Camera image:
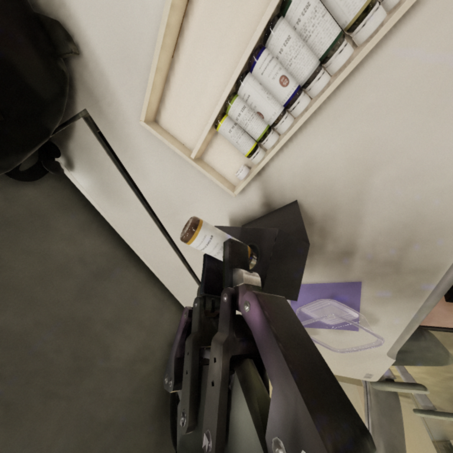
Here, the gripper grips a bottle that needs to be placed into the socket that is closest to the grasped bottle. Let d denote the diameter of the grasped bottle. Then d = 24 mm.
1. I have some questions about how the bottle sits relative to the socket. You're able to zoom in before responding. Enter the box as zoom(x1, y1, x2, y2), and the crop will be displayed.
zoom(150, 190, 310, 350)
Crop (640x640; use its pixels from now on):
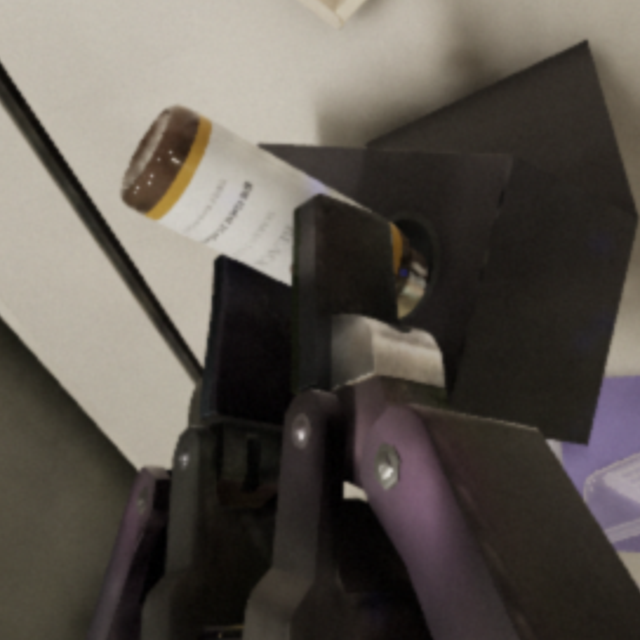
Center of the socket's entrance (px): (398,265)
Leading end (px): (401,284)
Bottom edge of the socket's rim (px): (384,312)
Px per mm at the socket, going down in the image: 3.6
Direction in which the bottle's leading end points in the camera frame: [0.79, 0.47, 0.39]
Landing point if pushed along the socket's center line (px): (434,294)
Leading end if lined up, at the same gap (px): (366,254)

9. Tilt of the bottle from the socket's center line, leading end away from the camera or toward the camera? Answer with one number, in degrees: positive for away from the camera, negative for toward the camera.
-5

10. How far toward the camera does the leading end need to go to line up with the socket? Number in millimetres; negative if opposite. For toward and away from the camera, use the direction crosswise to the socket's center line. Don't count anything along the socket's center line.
-16.8

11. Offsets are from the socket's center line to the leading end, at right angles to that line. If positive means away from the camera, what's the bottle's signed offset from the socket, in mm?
-16.8 mm

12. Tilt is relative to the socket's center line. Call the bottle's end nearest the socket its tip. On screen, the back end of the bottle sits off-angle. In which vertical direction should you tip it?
Down

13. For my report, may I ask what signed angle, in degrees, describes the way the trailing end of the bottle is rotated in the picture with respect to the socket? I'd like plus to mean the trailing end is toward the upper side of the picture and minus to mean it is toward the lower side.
+9°
